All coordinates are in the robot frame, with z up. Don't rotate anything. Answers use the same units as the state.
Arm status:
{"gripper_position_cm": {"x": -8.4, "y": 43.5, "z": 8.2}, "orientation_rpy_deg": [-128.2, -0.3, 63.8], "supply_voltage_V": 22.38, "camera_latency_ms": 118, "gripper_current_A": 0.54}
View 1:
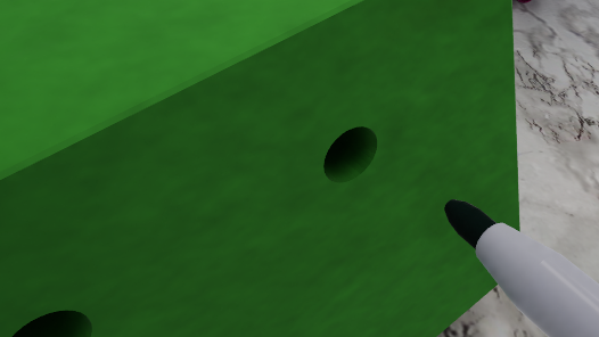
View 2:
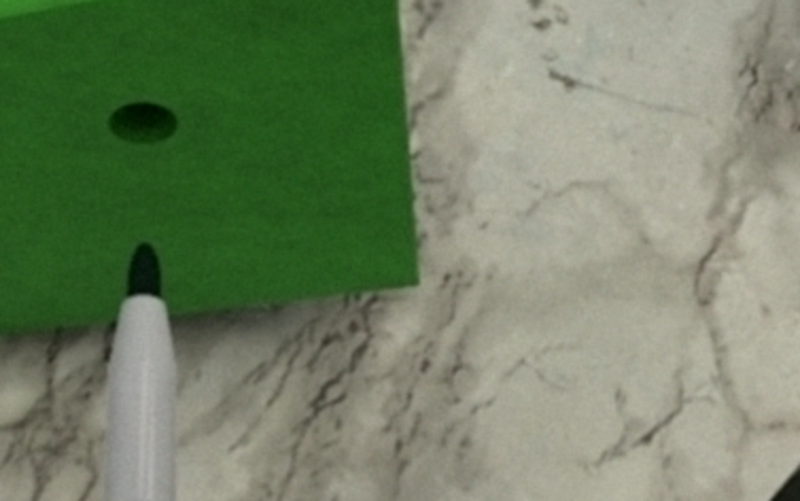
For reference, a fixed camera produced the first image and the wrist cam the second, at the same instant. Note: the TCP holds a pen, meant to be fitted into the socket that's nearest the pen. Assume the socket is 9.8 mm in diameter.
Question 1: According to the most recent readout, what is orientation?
[-128.2, -0.3, 63.8]

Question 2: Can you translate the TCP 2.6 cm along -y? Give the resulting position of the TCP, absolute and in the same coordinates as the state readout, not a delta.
{"x": -8.4, "y": 40.9, "z": 8.2}
